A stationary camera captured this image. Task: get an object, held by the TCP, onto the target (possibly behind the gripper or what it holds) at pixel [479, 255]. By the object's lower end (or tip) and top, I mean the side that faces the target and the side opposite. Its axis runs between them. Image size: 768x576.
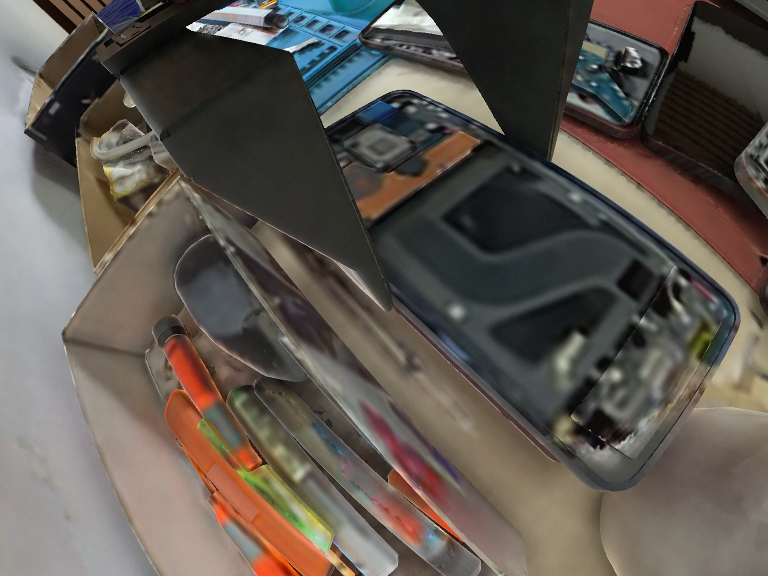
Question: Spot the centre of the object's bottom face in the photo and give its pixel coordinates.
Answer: (487, 237)
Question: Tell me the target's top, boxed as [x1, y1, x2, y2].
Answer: [305, 117, 685, 457]
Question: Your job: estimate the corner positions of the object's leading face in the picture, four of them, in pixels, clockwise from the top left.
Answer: (267, 184), (402, 99), (732, 319), (614, 516)
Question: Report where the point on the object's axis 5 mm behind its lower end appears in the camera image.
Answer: (488, 227)
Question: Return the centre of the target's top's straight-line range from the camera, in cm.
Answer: 14.4 cm
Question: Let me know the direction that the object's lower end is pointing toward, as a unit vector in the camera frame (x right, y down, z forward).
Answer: [0.15, 0.50, 0.85]
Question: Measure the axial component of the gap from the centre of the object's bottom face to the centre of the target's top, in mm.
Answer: 22.9 mm
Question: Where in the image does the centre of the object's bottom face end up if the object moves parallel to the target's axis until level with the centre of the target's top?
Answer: (489, 264)
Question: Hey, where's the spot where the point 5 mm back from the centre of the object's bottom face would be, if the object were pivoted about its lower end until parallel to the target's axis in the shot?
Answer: (486, 230)
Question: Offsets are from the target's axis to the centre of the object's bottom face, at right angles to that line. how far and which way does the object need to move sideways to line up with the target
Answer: 3.6 mm left
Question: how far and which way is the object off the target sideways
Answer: 3.6 mm right
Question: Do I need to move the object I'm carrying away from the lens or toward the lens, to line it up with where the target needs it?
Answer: I need to move it away from the lens.
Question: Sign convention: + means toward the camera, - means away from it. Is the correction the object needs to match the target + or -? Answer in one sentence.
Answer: The correction is -.
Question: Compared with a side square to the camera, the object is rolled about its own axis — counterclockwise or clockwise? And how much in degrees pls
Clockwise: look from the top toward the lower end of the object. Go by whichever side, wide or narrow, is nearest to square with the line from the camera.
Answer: clockwise, 36°
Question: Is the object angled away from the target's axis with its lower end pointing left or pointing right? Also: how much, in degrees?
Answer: left, 8°
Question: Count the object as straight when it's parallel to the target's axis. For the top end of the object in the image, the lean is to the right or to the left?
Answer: right
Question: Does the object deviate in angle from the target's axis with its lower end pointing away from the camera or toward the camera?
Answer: toward
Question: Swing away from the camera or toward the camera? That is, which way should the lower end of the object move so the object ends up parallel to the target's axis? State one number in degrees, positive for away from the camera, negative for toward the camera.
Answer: +12
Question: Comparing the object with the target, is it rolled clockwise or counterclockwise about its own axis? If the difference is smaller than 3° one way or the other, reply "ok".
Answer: ok
